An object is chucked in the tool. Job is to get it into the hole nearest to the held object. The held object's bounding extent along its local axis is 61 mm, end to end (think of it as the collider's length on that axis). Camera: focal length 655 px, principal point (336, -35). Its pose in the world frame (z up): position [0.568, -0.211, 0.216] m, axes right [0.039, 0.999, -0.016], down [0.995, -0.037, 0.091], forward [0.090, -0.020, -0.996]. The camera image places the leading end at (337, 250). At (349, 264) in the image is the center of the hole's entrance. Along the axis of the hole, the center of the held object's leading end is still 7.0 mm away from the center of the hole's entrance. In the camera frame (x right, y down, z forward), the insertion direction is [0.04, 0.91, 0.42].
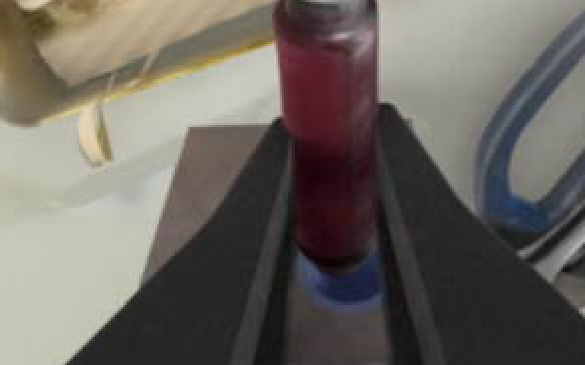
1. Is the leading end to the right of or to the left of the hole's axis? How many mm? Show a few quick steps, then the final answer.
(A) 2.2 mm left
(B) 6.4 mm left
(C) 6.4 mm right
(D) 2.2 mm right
Leading end at (337, 250), hole at (349, 264)
Gap along the axis ≈ 7.0 mm
Pushed straight in, it lands at (339, 276)
Its miss has a component of 11.0 px to the left
Scale that way ≈ 5.05 px/mm
Offset = 11.0 / 5.05 = 2.2 mm
Answer: A
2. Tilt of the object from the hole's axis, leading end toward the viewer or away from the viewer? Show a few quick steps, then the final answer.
If it were straight, the object would be seen about 42° from end-on
It's seen about 38° from end-on
Its rear end leans 42 - 38 = 4° toward the viewer, so its leading end points away from the viewer
Answer: away
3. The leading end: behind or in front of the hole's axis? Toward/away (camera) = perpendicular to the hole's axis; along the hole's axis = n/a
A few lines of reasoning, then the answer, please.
Leading end at (337, 250), hole at (349, 264)
Gap along the axis ≈ 7.0 mm
Pushed straight in, it lands at (339, 276)
Its miss has a component of 11.0 px toward the viewer
Scale that way ≈ 4.25 px/mm
Offset = 11.0 / 4.25 = 2.6 mm
Answer: in front
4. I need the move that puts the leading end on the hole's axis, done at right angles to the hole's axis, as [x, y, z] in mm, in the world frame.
[-0.9, 2.1, -2.5]
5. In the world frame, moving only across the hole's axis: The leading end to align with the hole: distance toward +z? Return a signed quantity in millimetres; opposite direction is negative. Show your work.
Move to the right ≈ 2.2 mm, along [-0.01, 1.00, -0.03]
Move away from the viewer ≈ 2.6 mm, along [-0.34, -0.04, -0.94]
z: 2.2 × -0.03 + 2.6 × -0.94 = -2.5 mm
Answer: -2.5
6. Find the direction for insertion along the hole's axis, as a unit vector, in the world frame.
[0.94, 0.00, -0.34]
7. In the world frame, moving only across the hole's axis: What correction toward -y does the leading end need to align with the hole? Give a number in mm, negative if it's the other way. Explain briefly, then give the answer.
Move to the right ≈ 2.2 mm, along [-0.01, 1.00, -0.03]
Move away from the viewer ≈ 2.6 mm, along [-0.34, -0.04, -0.94]
y: 2.2 × 1.0 + 2.6 × -0.04 = 2.1 mm
Answer: -2.1
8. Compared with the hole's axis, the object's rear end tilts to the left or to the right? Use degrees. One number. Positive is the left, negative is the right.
0
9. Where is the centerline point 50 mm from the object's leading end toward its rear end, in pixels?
(328, 35)
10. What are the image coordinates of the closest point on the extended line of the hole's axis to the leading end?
(348, 239)
